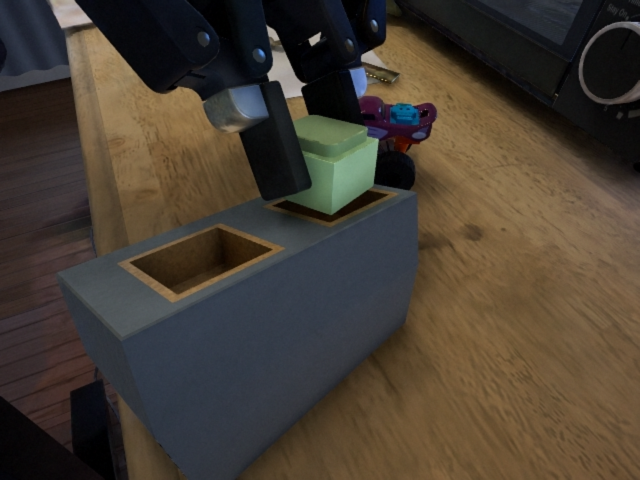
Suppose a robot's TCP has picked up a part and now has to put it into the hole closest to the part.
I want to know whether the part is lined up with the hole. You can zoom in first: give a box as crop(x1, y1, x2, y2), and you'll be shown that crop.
crop(180, 80, 430, 330)
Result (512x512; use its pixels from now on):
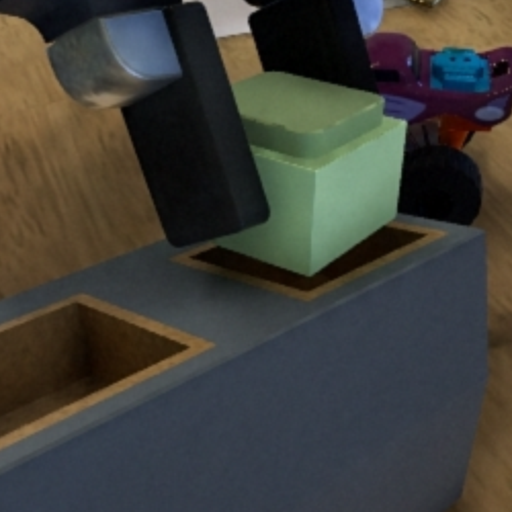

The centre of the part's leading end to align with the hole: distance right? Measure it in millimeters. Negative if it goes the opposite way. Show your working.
Leading end at x=283, y=222, hole at x=307, y=246
Gap along the axis ≈ 4.3 mm
Pushed straight in, it lands at x=286, y=243
Its miss has a component of 21.0 px left
Scale that way ≈ 5.27 px/mm
Offset = 21.0 / 5.27 = 4.0 mm
=> 4.0

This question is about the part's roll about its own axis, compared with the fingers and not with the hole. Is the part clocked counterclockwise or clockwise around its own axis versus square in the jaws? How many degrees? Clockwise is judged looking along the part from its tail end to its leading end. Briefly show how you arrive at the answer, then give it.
Across its leading end, its midline runs from x=217, y=201 to x=356, y=245
Square in the fingers, that would run from x=225, y=197 to x=347, y=250
So it's rolled about 9° counterclockwise
=> counterclockwise, 9°

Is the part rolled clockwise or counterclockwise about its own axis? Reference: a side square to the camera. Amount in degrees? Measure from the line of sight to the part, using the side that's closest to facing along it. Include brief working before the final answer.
Across its leading end, its midline runs from x=217, y=201 to x=356, y=245
Square to the camera, that would run from x=200, y=218 to x=366, y=226
So it's rolled about 32° clockwise
=> clockwise, 32°

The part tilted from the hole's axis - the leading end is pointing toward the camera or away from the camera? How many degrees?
away, 7°

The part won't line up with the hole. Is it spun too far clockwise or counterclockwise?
It's spun 12° too far counterclockwise.

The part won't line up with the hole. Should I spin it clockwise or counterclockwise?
Spin it 12° clockwise.
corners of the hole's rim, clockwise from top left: x=187, y=257, x=307, y=209, x=429, y=234, x=307, y=292
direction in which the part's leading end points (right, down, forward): [-0.05, 0.86, 0.52]
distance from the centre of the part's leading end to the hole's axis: 4.8 mm
